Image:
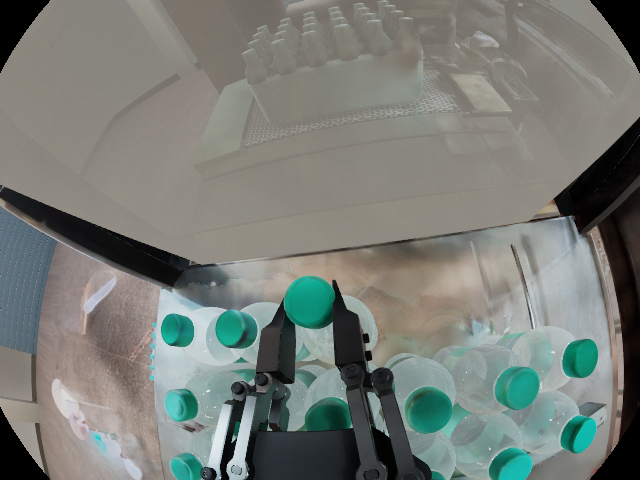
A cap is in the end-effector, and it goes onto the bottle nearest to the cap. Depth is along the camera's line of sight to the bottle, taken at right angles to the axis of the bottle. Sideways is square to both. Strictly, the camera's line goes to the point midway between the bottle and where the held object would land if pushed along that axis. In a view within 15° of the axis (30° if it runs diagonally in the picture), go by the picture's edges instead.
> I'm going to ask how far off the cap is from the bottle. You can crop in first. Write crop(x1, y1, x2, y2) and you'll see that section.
crop(260, 260, 380, 380)
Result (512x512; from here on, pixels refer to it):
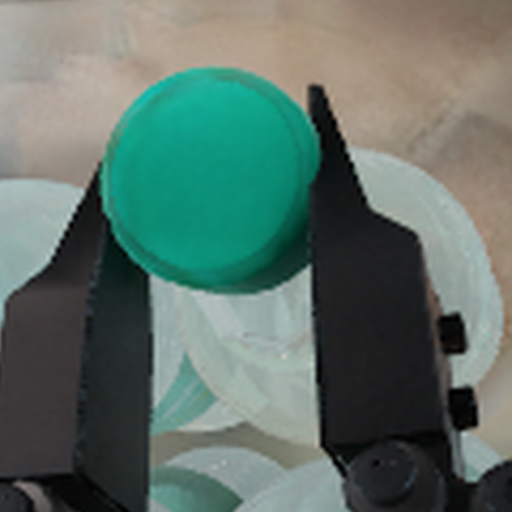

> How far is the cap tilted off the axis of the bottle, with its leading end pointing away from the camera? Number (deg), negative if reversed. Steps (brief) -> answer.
Leading end at (237, 192)
10 mm back along its center line: (218, 181)
If it were straight, that would be at (218, 180)
The difference has a component of 0.4 px towards the camera
At about 6.86 px/mm, that's 0.4 / 6.86 = 0.1 mm
Its rear end leans asin(0.1 / 10) = 1° that way, so its leading end points away from the camera
Answer: 1

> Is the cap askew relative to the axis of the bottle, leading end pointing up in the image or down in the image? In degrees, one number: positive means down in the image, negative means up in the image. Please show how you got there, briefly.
Leading end at (237, 192)
10 mm back along its center line: (218, 181)
If it were straight, that would be at (218, 180)
The difference has a component of 1.0 px down in the image
At about 7.18 px/mm, that's 1.0 / 7.18 = 0.1 mm
Its rear end leans asin(0.1 / 10) = 1° that way, so its leading end points up in the image
Answer: -1

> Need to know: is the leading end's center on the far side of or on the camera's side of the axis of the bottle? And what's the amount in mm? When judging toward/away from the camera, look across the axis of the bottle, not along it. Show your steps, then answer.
Leading end at (237, 192), bottle at (264, 272)
Gap along the axis ≈ 15.5 mm
Pushed straight on, it lands at (262, 207)
Its miss has a component of 31.7 px away from the camera
Scale that way ≈ 6.05 px/mm
Offset = 31.7 / 6.05 = 5.2 mm
Answer: far side, 5.2 mm

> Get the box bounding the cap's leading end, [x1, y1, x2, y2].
[139, 91, 340, 295]

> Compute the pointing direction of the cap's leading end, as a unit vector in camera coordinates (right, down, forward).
[0.24, 0.39, 0.89]
